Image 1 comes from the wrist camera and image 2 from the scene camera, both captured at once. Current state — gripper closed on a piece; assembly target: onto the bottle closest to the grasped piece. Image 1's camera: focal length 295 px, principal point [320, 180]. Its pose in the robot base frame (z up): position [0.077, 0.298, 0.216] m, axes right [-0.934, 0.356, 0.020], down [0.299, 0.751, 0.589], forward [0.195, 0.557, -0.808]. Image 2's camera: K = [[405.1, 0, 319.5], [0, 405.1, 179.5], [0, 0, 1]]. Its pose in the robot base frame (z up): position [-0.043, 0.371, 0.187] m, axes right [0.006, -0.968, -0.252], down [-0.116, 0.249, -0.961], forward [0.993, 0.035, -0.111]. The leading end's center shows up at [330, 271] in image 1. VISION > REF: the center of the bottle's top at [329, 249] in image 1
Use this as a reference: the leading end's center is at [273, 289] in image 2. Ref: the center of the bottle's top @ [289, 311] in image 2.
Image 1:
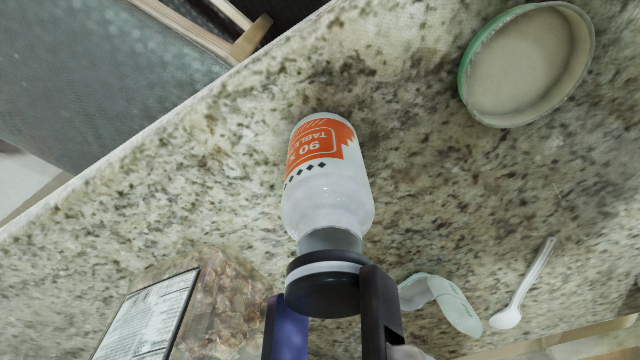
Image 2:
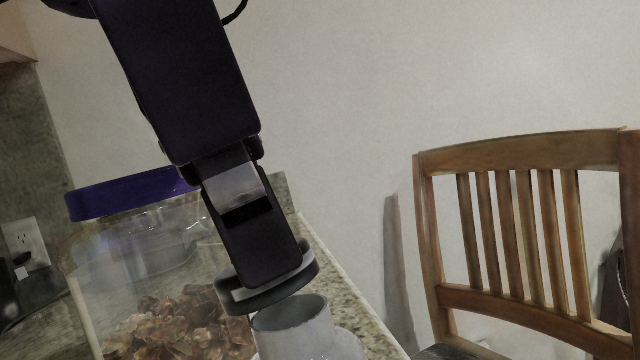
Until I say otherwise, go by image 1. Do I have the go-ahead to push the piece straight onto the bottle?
No. Swing the piece's back end 10 degrees nearer to the camera, pivoting on its leading end. Shift the piece 4.1 mm nearer to the camera. Then guide it straight on.
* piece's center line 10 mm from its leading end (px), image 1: [331, 293]
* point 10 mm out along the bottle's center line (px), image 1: [330, 266]
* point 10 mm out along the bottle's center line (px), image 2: [282, 287]
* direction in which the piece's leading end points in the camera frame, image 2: [0.40, 0.91, 0.04]
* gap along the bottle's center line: 9.5 mm
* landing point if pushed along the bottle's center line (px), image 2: [280, 311]
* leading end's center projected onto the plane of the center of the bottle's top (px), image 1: [329, 255]
